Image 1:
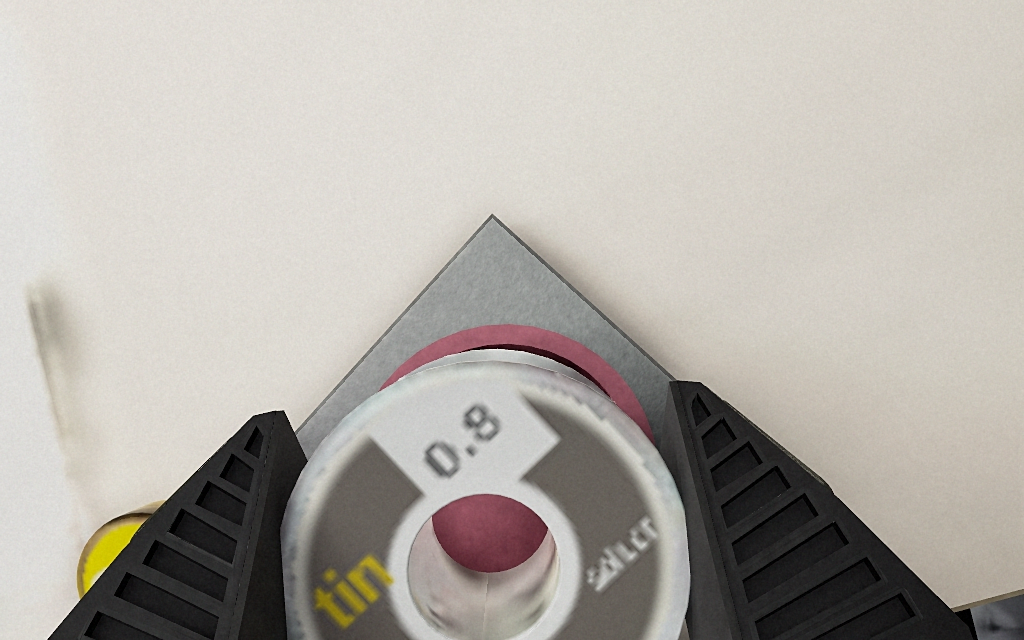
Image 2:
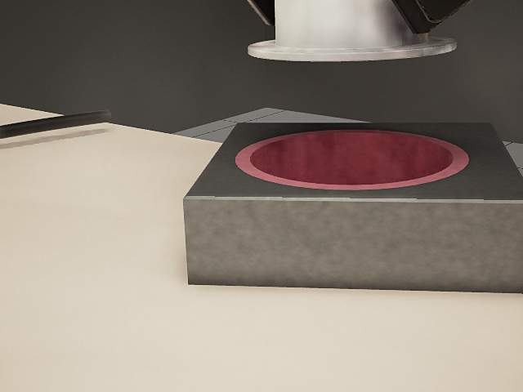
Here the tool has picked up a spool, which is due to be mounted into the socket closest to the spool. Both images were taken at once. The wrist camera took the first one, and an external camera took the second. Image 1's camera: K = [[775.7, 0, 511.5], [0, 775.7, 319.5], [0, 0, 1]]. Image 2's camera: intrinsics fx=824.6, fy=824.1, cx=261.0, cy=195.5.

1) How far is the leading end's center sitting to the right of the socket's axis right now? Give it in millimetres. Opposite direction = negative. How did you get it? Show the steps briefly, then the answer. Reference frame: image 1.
Leading end at (491, 511), socket at (502, 479)
Gap along the axis ≈ 30.0 mm
Pushed straight in, it lands at (501, 479)
Its miss has a component of 0.9 px to the left
Scale that way ≈ 4.67 px/mm
Offset = 0.9 / 4.67 = 0.2 mm
Answer: -0.2

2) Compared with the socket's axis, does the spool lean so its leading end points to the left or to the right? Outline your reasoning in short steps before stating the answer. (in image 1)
Leading end at (491, 511)
30 mm back along its center line: (488, 569)
If it were straight, that would be at (474, 562)
The difference has a component of 13.7 px to the right
At about 7.31 px/mm, that's 13.7 / 7.31 = 1.9 mm
Its back end leans asin(1.9 / 30) = 4° that way, so its leading end points to the left
Answer: left
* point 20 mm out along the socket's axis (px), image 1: (496, 499)
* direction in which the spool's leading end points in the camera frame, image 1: [-0.01, -0.01, 1.00]
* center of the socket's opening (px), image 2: (350, 155)
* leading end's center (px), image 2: (350, 52)
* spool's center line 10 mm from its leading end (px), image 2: (350, 16)
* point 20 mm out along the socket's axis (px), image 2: (350, 87)
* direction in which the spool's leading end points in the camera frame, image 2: [0.04, 0.97, 0.24]
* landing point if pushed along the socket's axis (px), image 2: (350, 155)
